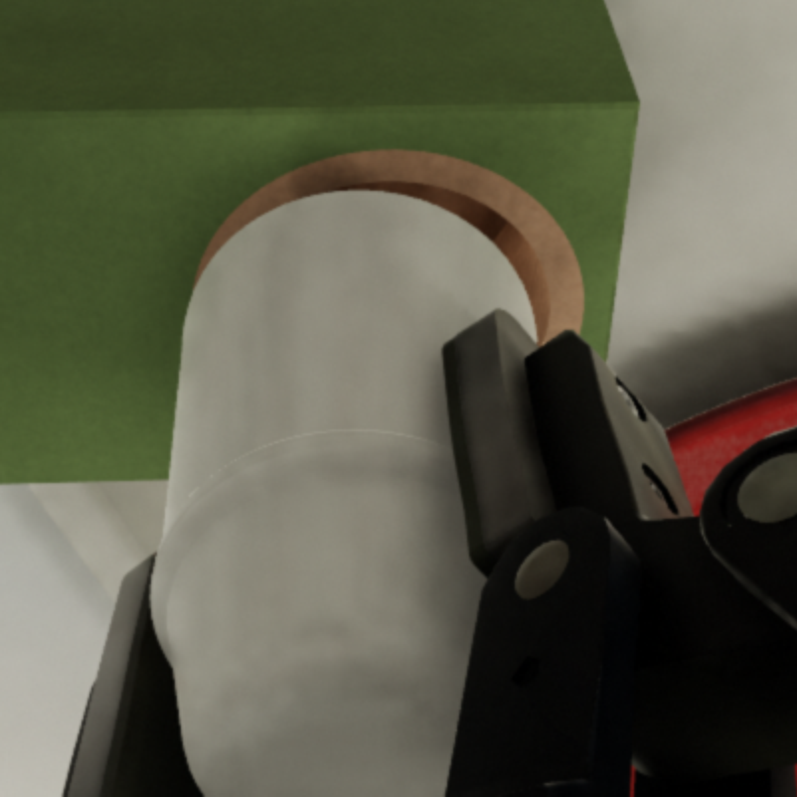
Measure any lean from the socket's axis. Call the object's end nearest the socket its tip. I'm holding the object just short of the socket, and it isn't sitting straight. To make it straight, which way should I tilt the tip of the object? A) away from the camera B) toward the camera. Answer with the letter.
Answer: B
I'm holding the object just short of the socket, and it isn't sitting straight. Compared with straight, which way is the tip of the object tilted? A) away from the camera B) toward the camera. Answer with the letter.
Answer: A
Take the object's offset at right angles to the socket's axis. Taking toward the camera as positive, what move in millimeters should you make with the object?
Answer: -9.1 mm
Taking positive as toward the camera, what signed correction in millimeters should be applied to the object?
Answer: -9.1 mm
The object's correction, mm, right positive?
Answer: 4.0 mm
